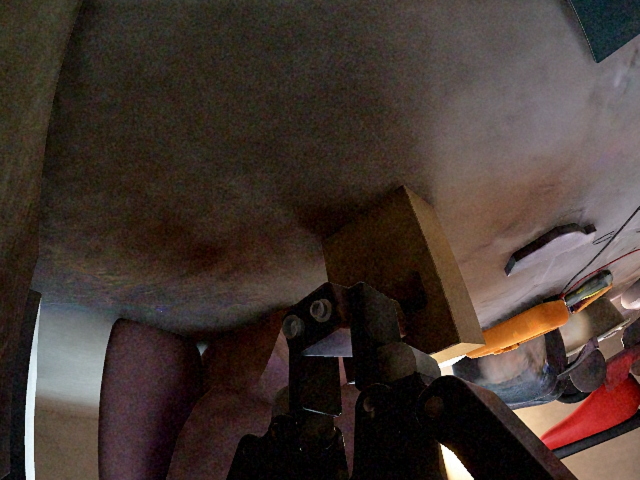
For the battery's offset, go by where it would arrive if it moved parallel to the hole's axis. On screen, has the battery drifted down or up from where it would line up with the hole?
Down

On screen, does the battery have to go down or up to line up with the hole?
Up

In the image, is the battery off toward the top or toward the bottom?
Bottom

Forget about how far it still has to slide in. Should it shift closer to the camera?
Yes

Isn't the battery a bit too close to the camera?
No

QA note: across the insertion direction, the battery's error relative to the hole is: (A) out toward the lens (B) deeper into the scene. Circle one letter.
B

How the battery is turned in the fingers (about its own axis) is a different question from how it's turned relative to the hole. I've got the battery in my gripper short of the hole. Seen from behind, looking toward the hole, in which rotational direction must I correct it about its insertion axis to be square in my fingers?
Clockwise

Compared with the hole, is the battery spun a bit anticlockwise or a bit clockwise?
anticlockwise

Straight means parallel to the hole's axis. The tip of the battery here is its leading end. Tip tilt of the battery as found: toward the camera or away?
As found, the tip is tilted 4° away from the camera.
